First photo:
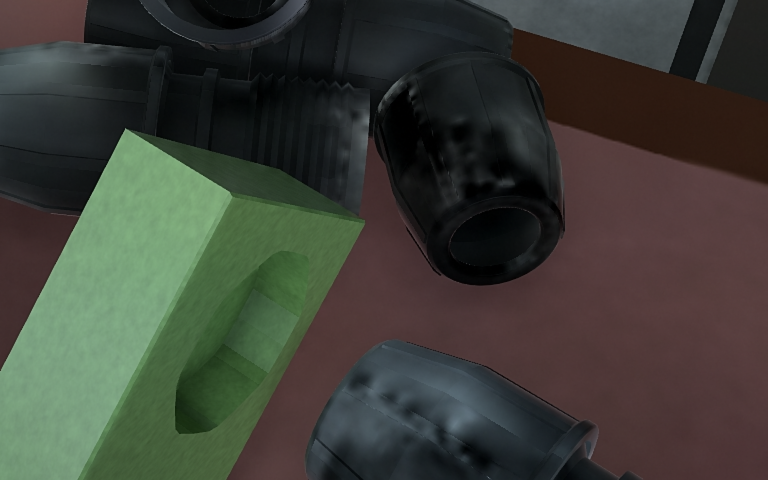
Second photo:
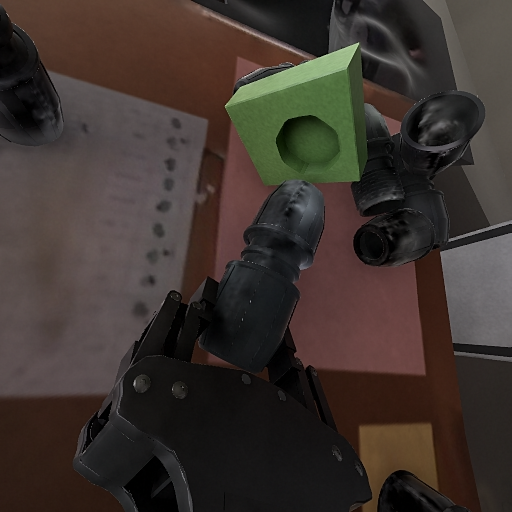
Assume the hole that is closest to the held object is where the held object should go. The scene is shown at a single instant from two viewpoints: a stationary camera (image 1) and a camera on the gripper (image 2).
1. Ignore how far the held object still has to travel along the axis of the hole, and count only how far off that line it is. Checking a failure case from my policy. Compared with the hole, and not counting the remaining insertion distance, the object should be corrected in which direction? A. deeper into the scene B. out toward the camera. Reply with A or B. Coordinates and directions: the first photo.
B
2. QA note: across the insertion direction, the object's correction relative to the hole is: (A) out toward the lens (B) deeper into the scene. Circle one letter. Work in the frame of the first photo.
A
